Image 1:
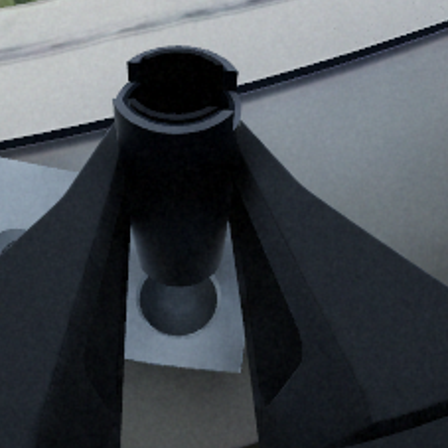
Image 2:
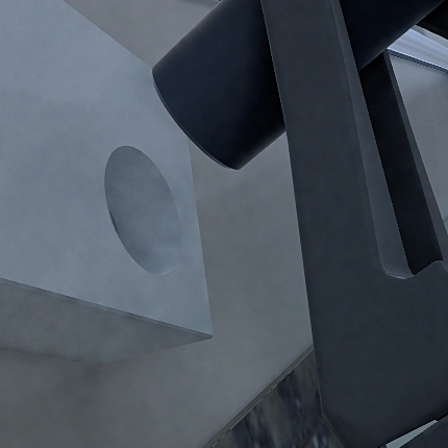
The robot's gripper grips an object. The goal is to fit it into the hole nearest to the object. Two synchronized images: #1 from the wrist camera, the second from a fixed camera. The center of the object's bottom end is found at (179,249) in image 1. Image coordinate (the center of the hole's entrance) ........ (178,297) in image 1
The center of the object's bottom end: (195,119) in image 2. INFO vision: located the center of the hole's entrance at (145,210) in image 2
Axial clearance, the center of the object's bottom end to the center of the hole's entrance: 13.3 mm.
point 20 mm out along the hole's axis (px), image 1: (178,293)
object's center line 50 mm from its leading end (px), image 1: (177,125)
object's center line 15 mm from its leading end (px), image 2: (261,60)
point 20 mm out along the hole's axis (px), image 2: (242,174)
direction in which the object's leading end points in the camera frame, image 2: [-0.70, 0.55, 0.45]
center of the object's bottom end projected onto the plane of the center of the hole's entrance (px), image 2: (134,145)
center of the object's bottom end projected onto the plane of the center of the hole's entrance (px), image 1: (179,256)
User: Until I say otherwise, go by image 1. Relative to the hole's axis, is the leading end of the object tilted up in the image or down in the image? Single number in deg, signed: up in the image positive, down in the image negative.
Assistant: -20
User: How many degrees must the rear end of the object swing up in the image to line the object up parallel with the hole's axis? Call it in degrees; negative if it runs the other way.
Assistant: -20
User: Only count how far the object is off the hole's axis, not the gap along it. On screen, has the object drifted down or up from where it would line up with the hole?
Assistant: Up
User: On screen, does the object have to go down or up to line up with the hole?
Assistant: Down
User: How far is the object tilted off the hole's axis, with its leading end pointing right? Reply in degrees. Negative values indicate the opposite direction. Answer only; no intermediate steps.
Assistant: 0
